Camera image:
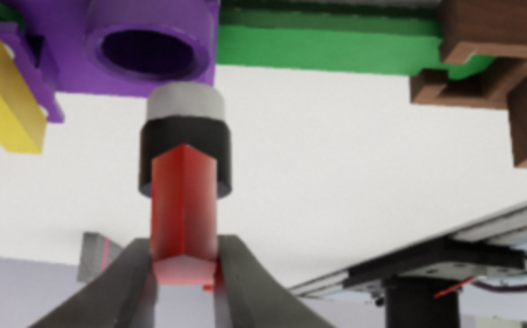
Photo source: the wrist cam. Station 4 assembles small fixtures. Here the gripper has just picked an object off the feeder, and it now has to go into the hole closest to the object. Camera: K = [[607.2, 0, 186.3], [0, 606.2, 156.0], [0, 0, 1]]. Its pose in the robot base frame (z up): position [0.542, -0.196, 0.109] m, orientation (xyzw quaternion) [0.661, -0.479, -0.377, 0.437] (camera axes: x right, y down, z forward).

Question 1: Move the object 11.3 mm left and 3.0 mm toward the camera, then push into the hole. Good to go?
No. Tilt the object's tail end 4 deg left, pivoting on its leading end. Then make that move, and guide it straight in.
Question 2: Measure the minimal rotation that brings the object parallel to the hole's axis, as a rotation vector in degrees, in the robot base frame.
[-4, -1, 0]
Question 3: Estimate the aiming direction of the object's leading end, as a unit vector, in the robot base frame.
[-0.01, 0.07, -1.00]
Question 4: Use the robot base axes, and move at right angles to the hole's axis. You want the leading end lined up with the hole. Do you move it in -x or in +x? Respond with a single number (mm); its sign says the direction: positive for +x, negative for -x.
0.9
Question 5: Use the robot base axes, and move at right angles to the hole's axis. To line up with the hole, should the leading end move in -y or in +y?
+y
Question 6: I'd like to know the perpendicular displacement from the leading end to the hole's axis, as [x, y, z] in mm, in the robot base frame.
[0.9, 11.7, 0.0]
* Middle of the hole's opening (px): [147, 57]
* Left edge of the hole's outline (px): [96, 52]
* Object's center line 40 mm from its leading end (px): [184, 245]
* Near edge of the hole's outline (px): [147, 31]
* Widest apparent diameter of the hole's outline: 100 px
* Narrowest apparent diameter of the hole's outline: 48 px
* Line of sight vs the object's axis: 65 deg
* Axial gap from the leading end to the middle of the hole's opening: 8.7 mm
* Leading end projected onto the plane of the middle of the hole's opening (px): [188, 67]
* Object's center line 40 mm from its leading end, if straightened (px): [172, 244]
